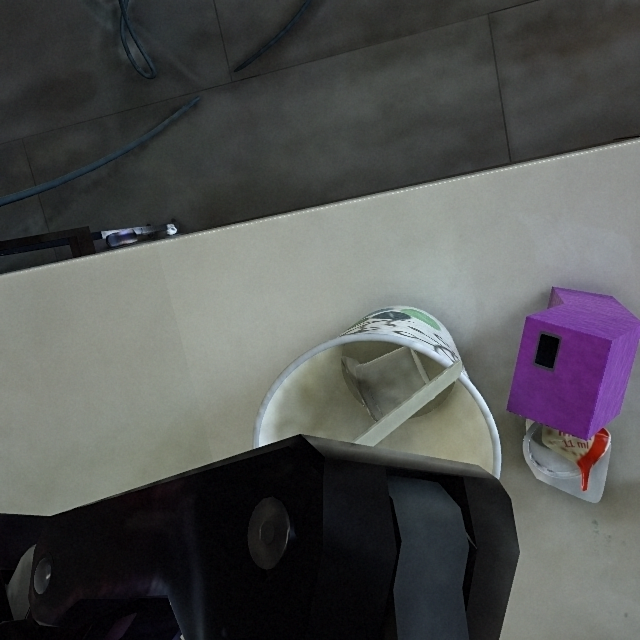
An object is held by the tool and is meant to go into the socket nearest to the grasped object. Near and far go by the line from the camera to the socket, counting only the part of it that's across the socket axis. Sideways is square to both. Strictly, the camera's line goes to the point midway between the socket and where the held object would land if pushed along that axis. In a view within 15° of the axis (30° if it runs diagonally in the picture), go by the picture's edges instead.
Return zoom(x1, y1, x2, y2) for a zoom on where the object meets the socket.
zoom(410, 250, 630, 470)
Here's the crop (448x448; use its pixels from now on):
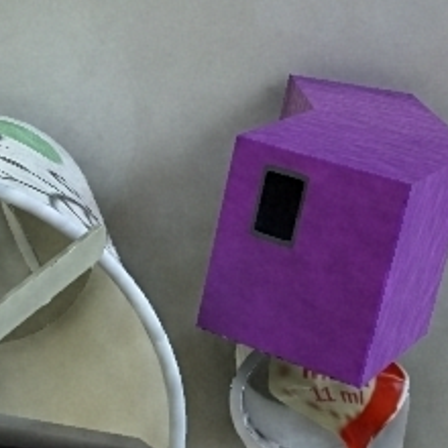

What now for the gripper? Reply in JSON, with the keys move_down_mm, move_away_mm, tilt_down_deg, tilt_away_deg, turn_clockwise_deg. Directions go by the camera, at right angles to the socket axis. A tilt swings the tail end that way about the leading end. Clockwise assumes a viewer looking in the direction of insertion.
{"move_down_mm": 6.8, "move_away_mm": -7.0, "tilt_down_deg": -9, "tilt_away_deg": -5, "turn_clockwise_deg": 1}

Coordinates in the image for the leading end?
(102, 238)

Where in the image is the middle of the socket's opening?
(278, 206)

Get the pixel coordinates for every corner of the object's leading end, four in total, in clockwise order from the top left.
(100, 220), (107, 223), (104, 255), (98, 253)

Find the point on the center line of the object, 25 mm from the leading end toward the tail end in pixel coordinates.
(22, 301)

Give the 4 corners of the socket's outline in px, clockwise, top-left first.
(267, 169), (304, 180), (290, 242), (253, 230)

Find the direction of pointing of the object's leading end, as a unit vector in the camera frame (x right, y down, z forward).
[0.63, -0.32, 0.71]

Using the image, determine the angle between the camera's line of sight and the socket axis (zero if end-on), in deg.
24°

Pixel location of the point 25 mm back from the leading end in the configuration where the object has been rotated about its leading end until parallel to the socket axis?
(19, 271)

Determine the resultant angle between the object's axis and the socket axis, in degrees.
10°
